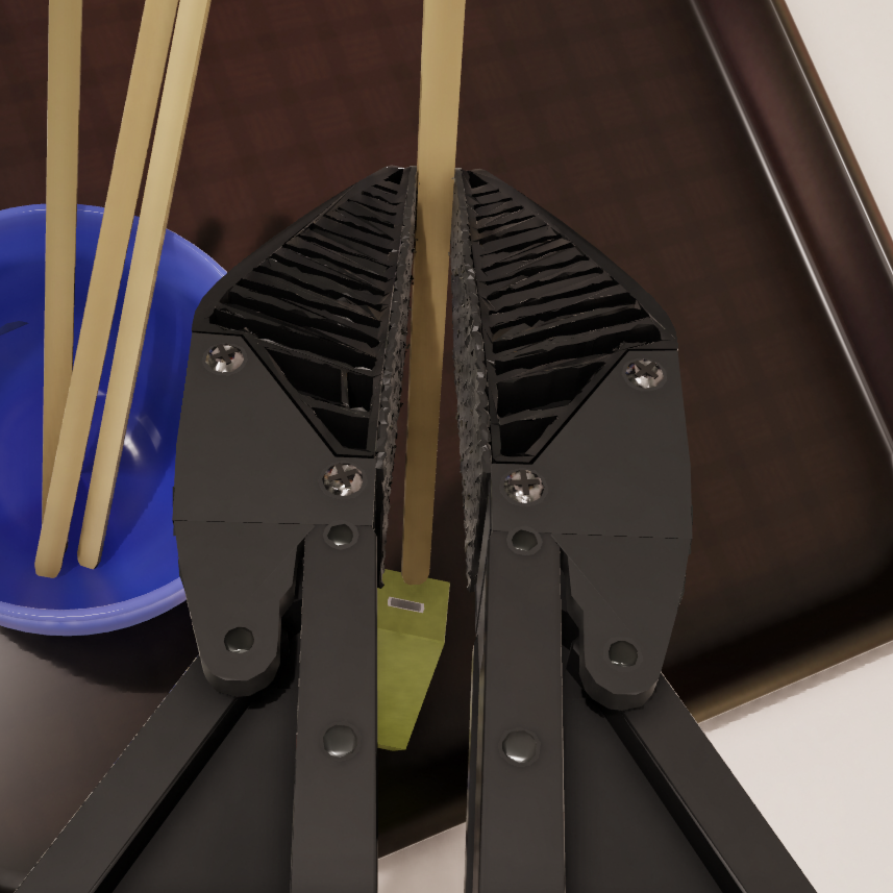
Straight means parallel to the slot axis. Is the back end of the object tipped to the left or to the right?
left
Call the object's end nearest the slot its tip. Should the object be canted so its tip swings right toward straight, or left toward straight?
Left
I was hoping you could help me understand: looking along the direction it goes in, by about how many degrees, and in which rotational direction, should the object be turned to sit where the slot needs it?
14° clockwise
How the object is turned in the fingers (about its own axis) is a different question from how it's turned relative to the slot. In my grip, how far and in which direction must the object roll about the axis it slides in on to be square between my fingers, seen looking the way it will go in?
10° clockwise
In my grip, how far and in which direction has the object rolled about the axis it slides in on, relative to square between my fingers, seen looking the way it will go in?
10° counterclockwise
